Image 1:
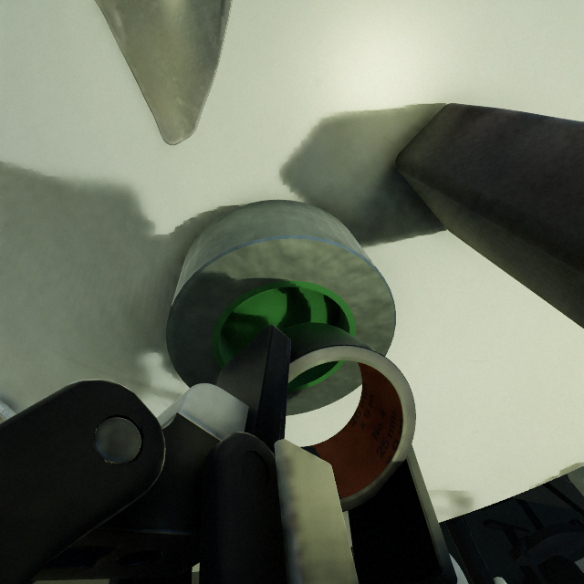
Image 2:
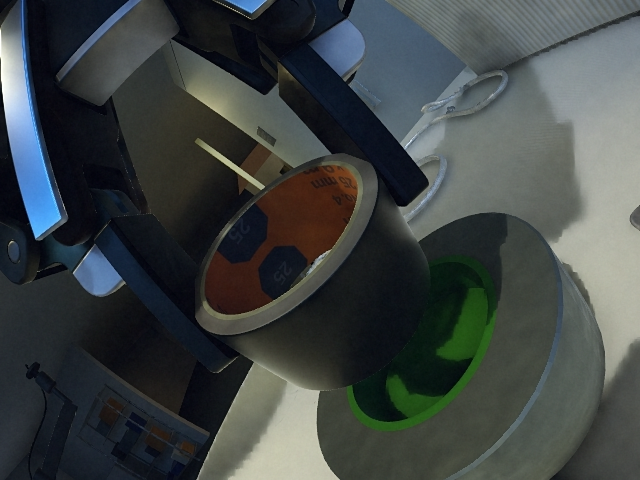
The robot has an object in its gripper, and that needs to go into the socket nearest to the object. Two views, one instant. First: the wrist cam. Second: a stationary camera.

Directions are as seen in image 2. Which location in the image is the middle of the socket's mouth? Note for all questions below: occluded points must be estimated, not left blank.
(411, 336)
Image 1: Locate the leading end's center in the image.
(307, 391)
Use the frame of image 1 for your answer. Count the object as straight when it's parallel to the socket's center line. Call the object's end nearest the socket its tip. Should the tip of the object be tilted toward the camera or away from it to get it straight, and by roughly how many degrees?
Toward the camera, 22°
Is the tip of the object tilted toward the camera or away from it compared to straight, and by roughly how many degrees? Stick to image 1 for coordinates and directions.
Away from the camera, 22°
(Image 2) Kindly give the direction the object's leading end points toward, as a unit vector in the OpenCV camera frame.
[0.55, 0.64, 0.54]
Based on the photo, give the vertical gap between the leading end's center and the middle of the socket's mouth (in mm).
26
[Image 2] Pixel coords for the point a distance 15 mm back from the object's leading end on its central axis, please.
(302, 262)
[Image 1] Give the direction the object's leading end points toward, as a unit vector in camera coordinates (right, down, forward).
[-0.24, -0.14, 0.96]
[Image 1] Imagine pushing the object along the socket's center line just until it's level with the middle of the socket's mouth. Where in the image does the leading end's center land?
(296, 340)
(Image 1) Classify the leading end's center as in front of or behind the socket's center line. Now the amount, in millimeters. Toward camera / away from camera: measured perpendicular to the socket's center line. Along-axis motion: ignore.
0 mm
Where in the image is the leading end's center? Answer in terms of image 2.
(338, 299)
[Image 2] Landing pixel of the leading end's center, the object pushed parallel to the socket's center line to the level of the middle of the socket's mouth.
(411, 348)
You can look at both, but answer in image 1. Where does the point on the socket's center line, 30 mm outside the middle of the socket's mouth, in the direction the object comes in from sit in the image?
(297, 405)
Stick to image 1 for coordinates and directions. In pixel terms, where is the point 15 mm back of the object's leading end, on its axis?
(322, 413)
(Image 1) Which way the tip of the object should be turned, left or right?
It should be turned to the right.
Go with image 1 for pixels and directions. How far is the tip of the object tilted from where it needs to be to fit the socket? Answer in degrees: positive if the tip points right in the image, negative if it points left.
-10°
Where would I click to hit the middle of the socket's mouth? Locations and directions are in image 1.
(285, 342)
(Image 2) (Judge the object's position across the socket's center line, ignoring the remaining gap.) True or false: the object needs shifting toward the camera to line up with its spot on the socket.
False
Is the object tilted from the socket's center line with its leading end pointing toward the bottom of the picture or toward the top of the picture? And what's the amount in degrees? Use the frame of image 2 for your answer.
8° down
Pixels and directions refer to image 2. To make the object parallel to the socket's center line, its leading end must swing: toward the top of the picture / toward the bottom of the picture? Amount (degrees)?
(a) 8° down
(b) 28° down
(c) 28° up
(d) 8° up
d
